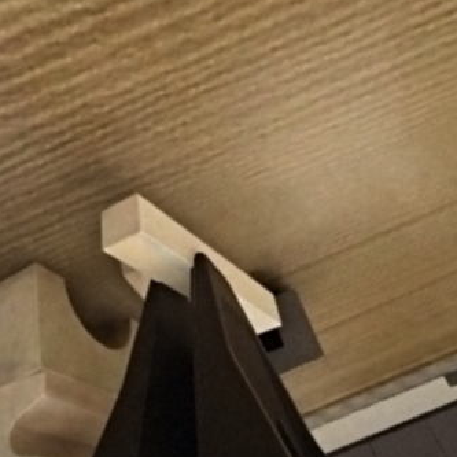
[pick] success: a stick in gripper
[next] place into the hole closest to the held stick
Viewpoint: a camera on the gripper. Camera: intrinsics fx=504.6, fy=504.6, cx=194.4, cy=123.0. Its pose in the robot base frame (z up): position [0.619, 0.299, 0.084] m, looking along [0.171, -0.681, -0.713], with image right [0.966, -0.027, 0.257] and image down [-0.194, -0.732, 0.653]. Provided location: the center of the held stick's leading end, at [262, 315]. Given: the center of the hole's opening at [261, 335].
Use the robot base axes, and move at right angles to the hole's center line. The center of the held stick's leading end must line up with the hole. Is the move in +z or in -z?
+z

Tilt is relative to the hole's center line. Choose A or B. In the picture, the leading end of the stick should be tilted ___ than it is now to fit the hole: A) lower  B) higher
B

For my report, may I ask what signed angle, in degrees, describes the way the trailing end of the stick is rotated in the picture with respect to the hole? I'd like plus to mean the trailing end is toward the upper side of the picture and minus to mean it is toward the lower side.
+12°

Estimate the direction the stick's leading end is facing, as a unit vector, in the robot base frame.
[0.51, -0.86, 0.01]

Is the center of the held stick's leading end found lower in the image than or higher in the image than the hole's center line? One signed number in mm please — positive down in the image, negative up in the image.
-5.3

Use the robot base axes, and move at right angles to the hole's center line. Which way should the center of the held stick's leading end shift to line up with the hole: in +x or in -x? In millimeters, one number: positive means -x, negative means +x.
2.6

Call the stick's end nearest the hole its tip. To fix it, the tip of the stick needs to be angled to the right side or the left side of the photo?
It needs to be angled to the left side.

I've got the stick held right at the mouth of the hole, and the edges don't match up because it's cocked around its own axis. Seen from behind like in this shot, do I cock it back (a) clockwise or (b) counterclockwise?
b

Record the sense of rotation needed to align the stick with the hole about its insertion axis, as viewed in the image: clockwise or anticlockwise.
anticlockwise

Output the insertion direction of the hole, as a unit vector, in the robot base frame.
[0.26, -0.91, -0.32]

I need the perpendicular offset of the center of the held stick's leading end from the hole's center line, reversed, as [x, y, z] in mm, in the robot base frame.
[-2.6, -2.3, 4.3]
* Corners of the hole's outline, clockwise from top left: [239, 325], [270, 312], [284, 345], [252, 359]
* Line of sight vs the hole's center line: 4 deg

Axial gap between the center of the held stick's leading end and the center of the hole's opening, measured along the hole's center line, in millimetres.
Hard to tell from nearly end-on: probably 2 to 20 mm. A side view would settle it.
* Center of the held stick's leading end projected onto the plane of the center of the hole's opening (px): [265, 317]
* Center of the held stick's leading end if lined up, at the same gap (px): [259, 334]
